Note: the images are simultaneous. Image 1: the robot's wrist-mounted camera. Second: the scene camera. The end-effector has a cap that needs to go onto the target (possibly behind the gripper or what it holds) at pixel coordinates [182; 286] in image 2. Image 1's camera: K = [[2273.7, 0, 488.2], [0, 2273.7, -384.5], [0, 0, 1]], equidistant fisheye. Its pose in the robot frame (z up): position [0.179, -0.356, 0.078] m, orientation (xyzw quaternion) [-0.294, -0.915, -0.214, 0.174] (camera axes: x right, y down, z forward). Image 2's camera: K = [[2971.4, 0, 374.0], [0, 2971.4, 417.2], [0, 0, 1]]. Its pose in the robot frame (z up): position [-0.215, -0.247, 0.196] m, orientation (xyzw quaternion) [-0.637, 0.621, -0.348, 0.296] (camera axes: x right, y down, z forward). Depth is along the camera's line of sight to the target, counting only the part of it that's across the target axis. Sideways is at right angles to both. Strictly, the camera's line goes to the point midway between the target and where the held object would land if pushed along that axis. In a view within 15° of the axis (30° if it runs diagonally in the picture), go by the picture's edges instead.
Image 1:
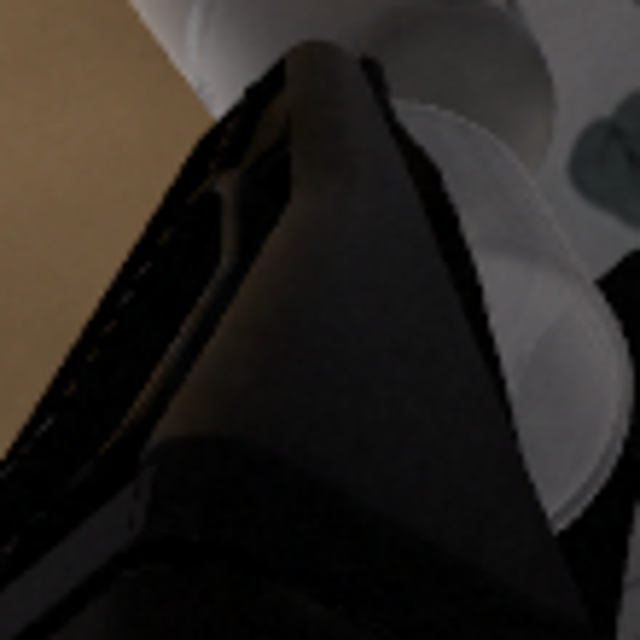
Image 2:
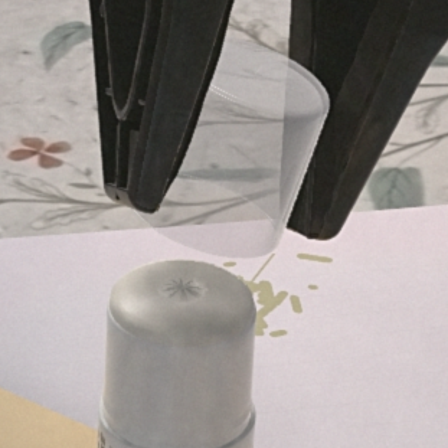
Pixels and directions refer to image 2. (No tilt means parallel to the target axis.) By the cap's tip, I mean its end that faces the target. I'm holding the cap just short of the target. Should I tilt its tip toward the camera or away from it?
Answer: Away from the camera.
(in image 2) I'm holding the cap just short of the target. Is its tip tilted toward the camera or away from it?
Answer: Toward the camera.
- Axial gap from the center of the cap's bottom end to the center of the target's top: 7.9 mm
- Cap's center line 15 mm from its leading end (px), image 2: (232, 131)
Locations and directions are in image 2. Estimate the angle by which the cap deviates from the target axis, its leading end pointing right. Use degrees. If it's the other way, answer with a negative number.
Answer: -16
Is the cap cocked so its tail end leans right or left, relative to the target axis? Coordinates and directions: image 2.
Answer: Right
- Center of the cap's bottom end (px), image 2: (201, 214)
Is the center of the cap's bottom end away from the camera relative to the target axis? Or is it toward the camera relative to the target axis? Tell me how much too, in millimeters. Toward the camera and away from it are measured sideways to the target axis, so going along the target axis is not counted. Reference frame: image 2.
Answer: 9.1 mm away
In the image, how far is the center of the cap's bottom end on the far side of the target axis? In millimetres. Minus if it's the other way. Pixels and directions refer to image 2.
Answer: +9.1
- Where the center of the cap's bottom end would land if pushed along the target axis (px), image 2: (199, 256)
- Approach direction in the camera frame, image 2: [-0.08, 0.81, 0.58]
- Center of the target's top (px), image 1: (442, 154)
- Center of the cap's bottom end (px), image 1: (379, 263)
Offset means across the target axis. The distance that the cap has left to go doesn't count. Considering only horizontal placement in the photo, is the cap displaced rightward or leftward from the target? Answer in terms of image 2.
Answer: It's displaced rightward.
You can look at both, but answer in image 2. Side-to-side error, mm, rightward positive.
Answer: 2.4 mm
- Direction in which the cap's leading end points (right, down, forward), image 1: [-0.22, -0.14, 0.97]
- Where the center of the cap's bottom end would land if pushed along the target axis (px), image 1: (337, 210)
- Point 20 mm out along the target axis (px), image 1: (563, 287)
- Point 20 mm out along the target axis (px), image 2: (187, 177)
